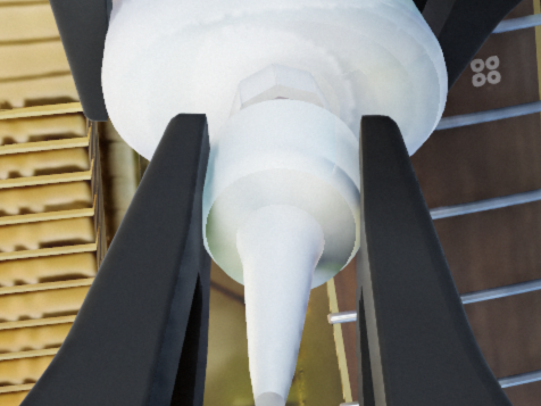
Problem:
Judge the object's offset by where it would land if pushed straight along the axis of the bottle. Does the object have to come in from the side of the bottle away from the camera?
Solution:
No
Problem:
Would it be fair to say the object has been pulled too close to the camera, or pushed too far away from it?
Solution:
pulled
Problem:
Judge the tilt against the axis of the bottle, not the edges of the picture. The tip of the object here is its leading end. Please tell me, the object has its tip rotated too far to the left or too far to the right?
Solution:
Too far to the right.
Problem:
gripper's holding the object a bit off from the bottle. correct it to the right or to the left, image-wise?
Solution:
to the right
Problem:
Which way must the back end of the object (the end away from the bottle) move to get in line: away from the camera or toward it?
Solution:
Toward it
